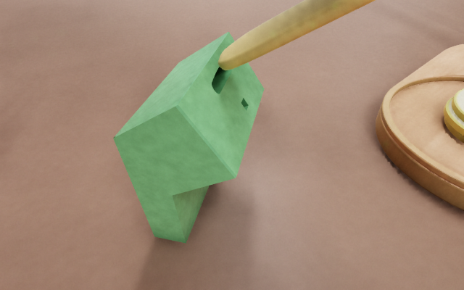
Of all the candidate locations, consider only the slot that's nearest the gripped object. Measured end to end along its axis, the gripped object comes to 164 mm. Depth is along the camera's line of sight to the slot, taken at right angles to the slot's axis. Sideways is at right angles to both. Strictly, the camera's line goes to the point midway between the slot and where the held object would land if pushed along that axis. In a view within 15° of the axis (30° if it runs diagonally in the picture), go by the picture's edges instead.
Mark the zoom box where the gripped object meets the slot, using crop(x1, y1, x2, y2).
crop(140, 0, 340, 200)
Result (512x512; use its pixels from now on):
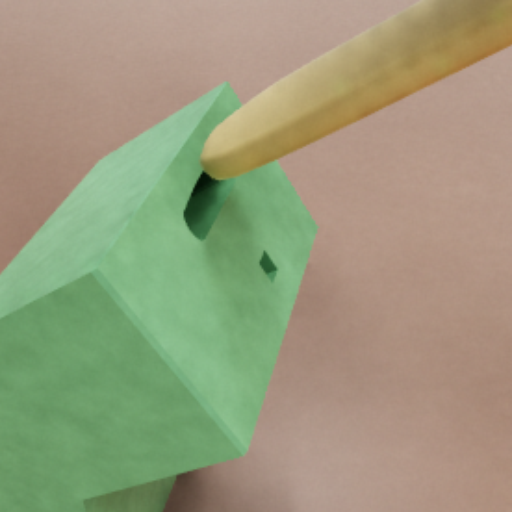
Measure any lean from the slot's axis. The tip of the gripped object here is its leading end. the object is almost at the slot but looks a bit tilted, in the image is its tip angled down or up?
its tip is angled up.
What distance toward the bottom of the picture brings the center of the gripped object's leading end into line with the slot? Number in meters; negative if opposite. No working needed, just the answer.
0.0050
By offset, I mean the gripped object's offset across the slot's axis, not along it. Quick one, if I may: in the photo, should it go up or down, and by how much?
Down, 5.0 mm
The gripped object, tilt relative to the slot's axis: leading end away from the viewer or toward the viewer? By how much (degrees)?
away, 11.0 degrees
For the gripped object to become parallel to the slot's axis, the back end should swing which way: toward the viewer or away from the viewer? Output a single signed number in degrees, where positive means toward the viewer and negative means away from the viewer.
-11.0
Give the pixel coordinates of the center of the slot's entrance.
(214, 186)
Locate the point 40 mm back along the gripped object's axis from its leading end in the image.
(472, 10)
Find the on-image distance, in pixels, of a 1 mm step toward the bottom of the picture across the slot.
6.9
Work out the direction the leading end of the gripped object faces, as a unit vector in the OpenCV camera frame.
[-0.73, 0.17, 0.66]
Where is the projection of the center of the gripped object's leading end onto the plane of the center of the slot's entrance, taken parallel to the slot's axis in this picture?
(200, 154)
